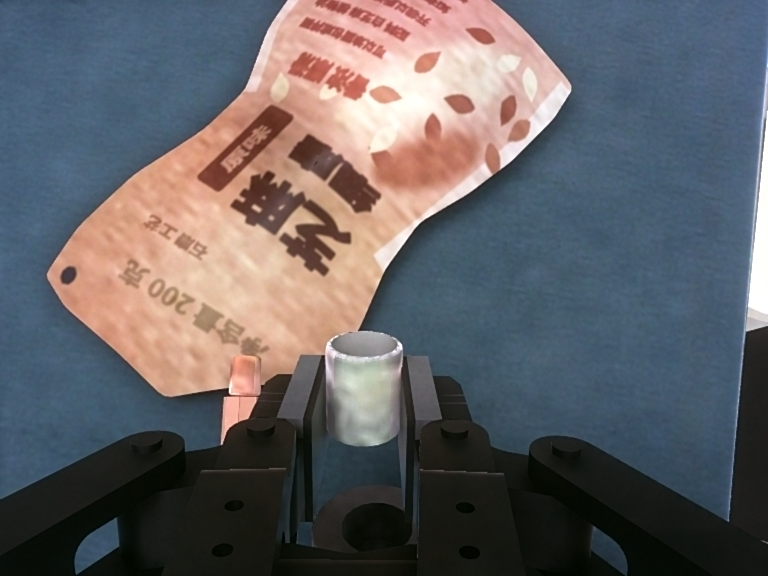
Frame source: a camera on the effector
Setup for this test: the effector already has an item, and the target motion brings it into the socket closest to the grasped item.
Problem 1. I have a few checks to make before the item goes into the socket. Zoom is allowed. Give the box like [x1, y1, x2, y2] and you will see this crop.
[200, 266, 510, 576]
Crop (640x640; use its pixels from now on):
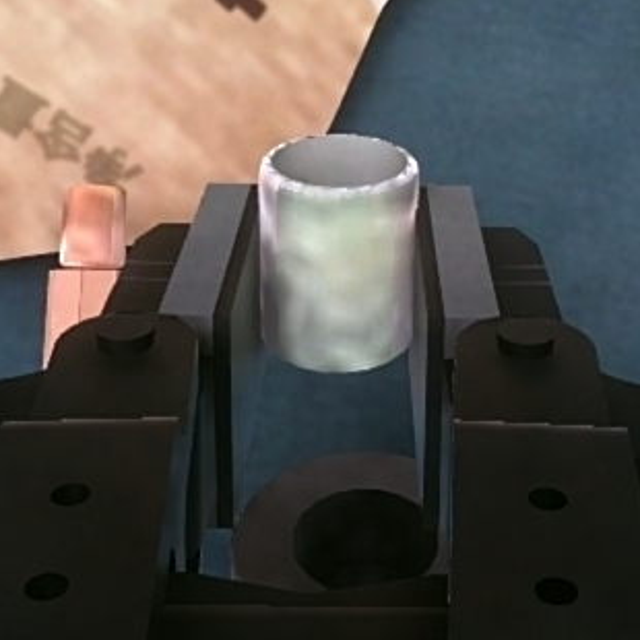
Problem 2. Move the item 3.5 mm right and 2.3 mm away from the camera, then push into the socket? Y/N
No. Swing the item's tail end 5.5° towards the camera, pivoting on its leading end. Then make that move, and guide it straight in.
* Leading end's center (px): (337, 336)
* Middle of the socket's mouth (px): (365, 539)
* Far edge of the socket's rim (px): (364, 488)
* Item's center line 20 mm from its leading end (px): (339, 173)
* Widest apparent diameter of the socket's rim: 146 px
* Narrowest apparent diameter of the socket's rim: 106 px
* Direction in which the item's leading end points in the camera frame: [-0.02, 0.95, 0.30]
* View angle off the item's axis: 60.6°
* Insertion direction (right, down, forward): [-0.01, 0.92, 0.39]
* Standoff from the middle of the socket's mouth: 31.8 mm
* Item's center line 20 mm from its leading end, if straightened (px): (337, 181)
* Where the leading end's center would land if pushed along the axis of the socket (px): (336, 552)
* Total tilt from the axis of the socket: 5.6°
